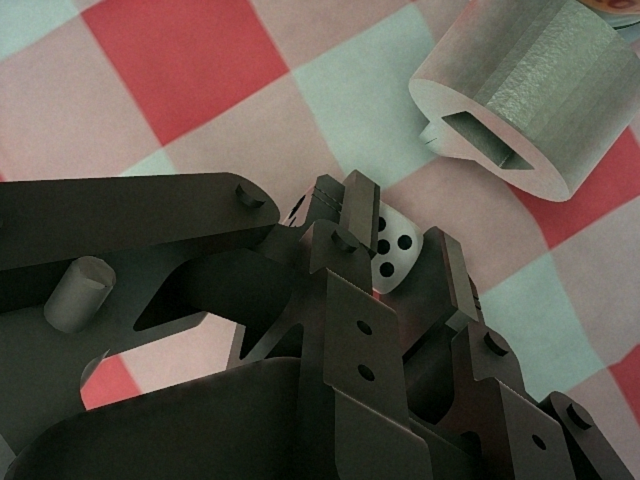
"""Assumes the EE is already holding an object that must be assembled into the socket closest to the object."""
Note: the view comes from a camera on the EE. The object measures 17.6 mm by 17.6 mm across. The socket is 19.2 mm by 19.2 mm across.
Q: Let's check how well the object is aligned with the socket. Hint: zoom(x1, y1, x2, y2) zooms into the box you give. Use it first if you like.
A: zoom(310, 50, 630, 370)
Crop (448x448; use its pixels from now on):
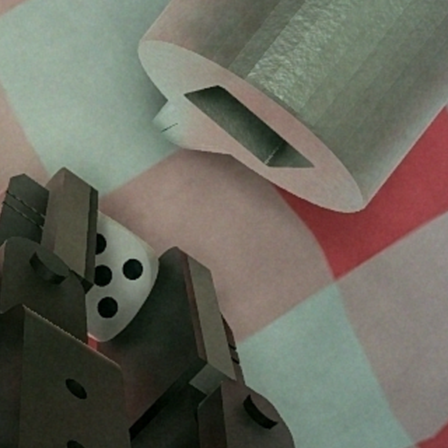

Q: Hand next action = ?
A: Swing the object's rear end 5° to the left and 3° further from the camera, pivoting on its leading end. Shift the object 6.5 mm to the right and 13.3 mm nearer to the camera. Then guide it straight in.

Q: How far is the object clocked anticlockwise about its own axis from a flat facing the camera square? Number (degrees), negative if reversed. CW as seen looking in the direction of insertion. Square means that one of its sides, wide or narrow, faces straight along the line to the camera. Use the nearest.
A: -14

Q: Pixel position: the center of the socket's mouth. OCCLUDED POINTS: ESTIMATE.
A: (245, 128)

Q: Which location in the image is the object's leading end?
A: (116, 229)

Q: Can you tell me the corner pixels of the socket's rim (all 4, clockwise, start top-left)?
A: (181, 94), (220, 84), (317, 167), (268, 167)

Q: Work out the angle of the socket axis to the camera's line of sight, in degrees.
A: 76

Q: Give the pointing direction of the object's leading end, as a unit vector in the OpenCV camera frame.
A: [0.55, -0.83, 0.06]

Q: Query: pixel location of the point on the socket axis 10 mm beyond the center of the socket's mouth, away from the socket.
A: (206, 179)

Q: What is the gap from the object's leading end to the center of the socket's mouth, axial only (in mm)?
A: 23.6

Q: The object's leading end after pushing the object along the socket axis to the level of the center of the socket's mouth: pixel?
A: (201, 120)

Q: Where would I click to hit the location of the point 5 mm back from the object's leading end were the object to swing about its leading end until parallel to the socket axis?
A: (98, 252)
